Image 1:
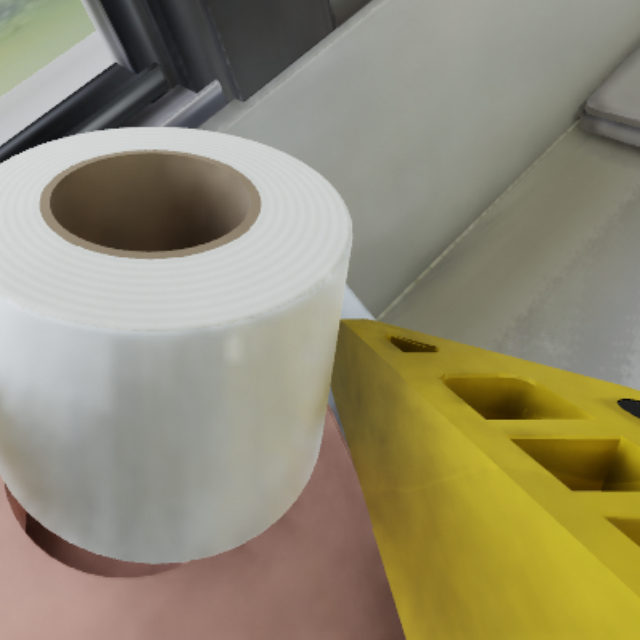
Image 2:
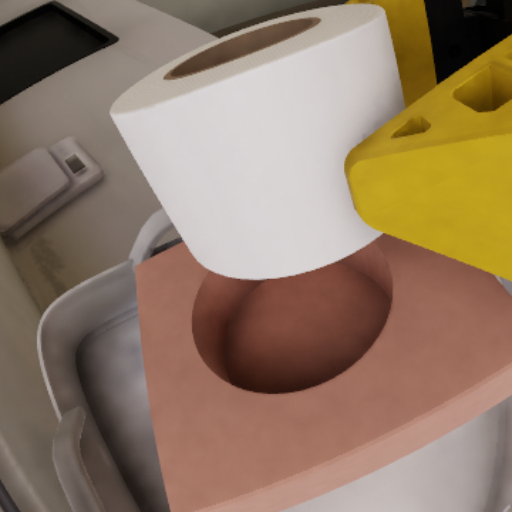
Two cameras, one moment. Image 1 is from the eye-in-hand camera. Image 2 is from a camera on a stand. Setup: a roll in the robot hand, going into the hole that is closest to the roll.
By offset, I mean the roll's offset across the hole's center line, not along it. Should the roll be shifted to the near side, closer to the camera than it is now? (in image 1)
No
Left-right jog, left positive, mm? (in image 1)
5 mm
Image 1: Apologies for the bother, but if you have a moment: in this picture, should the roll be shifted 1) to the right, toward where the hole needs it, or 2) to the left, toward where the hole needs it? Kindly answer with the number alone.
2
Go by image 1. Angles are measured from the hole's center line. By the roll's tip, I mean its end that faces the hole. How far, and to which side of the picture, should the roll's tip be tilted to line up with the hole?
7° to the right
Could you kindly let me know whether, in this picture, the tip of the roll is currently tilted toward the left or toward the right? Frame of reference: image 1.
The tip is tilted toward the left.
